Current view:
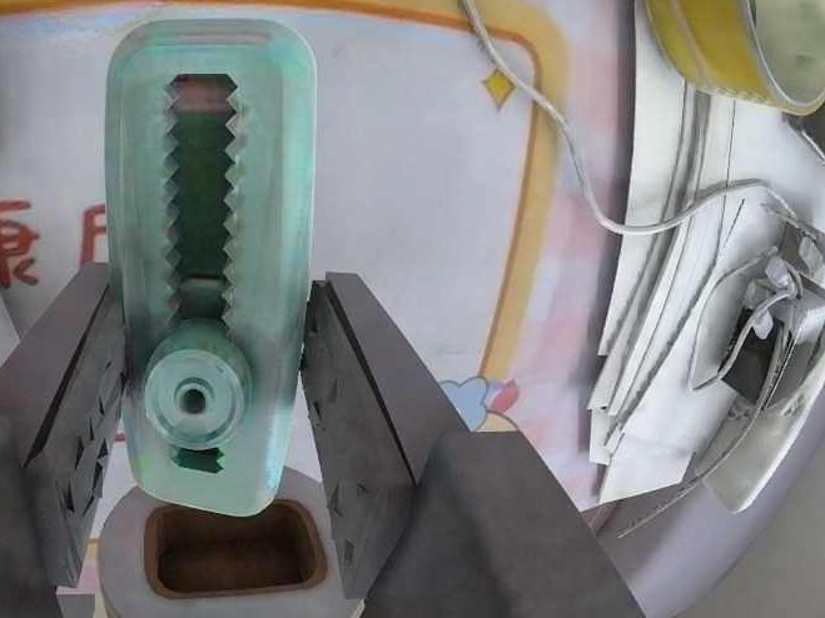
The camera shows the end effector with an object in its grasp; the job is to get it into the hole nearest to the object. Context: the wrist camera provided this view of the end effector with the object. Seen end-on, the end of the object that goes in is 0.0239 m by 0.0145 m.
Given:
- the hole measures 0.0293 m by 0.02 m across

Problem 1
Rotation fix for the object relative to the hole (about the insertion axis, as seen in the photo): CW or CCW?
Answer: CCW

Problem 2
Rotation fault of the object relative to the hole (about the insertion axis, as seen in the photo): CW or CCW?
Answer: CW

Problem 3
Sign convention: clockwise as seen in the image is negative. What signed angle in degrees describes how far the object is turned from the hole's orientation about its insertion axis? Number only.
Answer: -18

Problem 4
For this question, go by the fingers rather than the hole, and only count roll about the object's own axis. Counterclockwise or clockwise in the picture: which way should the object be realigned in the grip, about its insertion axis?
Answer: counterclockwise

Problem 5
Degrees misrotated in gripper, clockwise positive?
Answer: +12°

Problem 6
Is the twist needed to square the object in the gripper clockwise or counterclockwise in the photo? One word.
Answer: counterclockwise

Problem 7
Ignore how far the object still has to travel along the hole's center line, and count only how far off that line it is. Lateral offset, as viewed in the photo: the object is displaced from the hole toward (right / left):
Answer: Left

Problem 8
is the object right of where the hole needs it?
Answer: no
